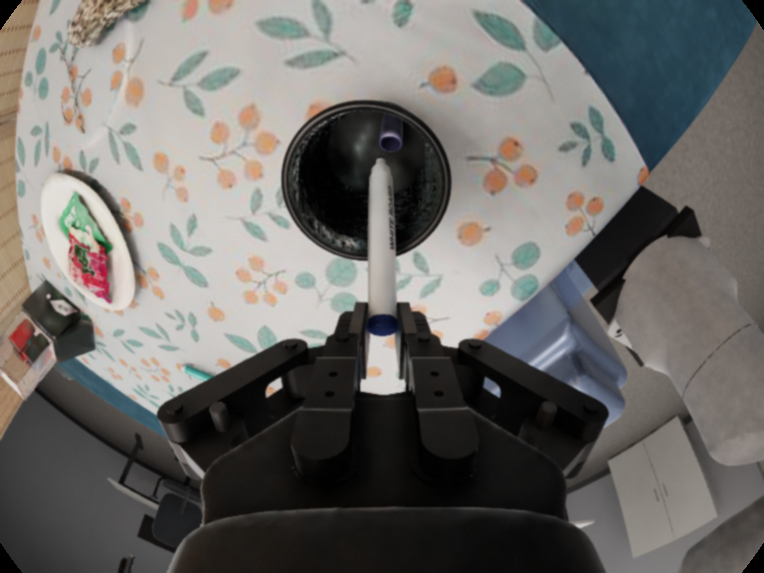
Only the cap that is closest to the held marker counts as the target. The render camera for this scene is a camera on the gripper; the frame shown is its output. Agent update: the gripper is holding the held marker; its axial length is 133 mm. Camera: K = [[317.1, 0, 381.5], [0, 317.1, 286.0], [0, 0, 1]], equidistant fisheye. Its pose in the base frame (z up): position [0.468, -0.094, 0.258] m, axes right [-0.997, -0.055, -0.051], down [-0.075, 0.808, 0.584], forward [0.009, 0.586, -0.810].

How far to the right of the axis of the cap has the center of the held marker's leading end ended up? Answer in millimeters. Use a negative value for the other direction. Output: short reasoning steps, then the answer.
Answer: Leading end at (380, 156), cap at (390, 144)
Gap along the axis ≈ 3.6 mm
Pushed straight in, it lands at (381, 153)
Its miss has a component of 8.6 px to the left
Scale that way ≈ 1.41 px/mm
Offset = 8.6 / 1.41 = 6.1 mm
=> -6.1
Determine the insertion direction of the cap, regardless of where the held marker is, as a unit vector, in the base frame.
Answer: [0.00, -0.53, -0.85]
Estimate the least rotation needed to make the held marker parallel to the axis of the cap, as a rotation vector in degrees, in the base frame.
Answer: [-9, 4, -2]
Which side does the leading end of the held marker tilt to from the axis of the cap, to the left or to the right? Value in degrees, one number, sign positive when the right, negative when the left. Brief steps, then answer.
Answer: Leading end at (380, 156)
50 mm back along its center line: (381, 204)
If it were straight, that would be at (374, 212)
The difference has a component of 5.8 px to the right
At about 1.62 px/mm, that's 5.8 / 1.62 = 3.6 mm
Its rear end leans asin(3.6 / 50) = 4° that way, so its leading end points to the left
=> -4
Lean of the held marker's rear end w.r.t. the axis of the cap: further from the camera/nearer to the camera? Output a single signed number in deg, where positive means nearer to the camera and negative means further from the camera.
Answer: 9
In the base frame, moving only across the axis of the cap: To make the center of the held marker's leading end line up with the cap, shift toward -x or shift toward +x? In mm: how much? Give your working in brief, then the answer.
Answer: Move to the right ≈ 6.1 mm, along [-1.00, 0.04, -0.02]
Move further from the camera ≈ -10.1 mm, along [0.04, 0.85, -0.53]
x: 6.1 × -1.0 + -10.1 × 0.04 = -6.5 mm
=> -x, 6.5 mm
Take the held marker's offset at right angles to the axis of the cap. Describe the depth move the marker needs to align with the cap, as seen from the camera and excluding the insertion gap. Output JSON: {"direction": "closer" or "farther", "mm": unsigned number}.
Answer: {"direction": "closer", "mm": 10.1}
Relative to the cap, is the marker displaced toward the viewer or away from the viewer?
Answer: Away from the viewer
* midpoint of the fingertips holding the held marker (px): (382, 325)
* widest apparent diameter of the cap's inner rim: 19 px
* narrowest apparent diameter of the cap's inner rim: 14 px
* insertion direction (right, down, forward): [0.07, -0.92, 0.38]
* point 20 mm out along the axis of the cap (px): (388, 163)
